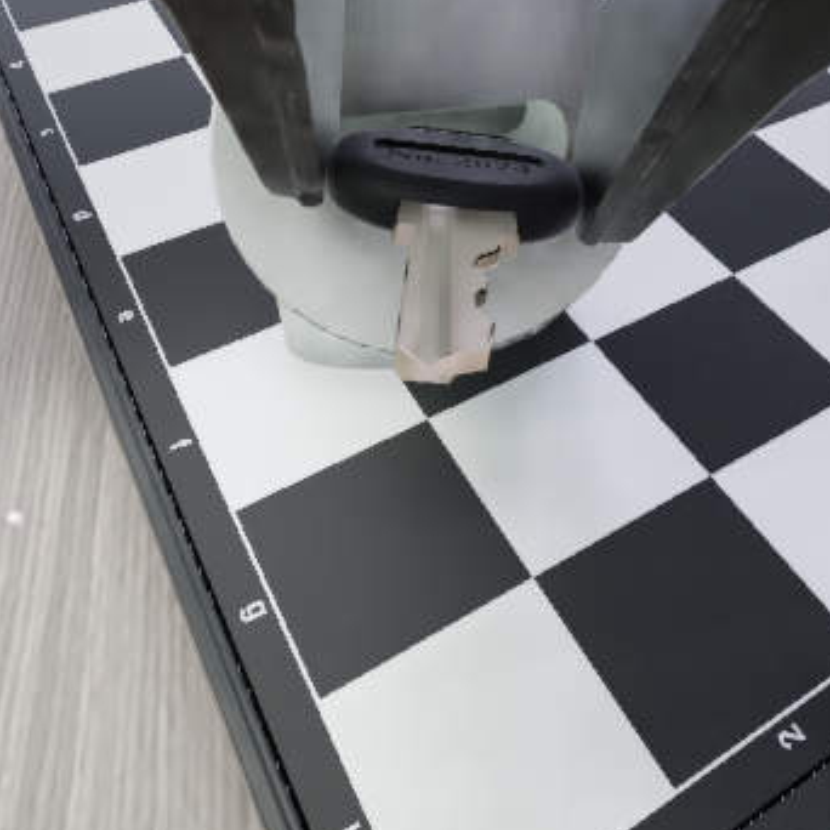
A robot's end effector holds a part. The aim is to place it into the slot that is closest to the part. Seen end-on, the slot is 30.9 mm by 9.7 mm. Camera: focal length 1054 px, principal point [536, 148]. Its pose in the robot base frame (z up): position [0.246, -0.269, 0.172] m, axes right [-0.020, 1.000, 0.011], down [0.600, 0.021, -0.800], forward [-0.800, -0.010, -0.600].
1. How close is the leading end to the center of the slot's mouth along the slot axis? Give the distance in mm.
Hard to tell from nearly end-on: about 0 to 4 mm. A side view would settle it.
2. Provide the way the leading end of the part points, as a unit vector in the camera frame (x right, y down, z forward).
[-0.07, -0.20, 0.98]
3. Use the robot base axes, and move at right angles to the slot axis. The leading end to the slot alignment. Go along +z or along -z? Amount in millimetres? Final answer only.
0 mm
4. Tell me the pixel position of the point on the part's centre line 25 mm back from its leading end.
[455, 207]
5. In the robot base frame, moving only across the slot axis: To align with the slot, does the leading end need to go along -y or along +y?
-y
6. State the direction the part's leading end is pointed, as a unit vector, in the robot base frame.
[-0.90, -0.08, -0.43]
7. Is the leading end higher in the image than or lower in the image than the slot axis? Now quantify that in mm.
0 mm
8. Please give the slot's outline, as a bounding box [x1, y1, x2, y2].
[311, 99, 567, 197]
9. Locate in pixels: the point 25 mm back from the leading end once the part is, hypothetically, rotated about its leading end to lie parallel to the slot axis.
[489, 209]
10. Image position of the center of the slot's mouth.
[441, 148]
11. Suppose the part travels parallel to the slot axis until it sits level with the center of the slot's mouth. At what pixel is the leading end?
[454, 150]
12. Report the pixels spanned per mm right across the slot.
8.3
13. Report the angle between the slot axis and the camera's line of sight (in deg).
14
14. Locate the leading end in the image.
[456, 153]
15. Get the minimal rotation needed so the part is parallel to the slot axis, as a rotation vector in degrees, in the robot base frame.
[-3, 1, 7]
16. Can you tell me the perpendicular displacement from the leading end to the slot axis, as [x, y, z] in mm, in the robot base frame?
[0.1, -1.5, 0.5]
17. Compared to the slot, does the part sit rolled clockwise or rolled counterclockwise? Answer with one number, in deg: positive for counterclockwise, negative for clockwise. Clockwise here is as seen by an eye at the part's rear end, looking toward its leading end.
-11
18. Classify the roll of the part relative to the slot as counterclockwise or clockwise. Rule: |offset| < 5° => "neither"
Clockwise
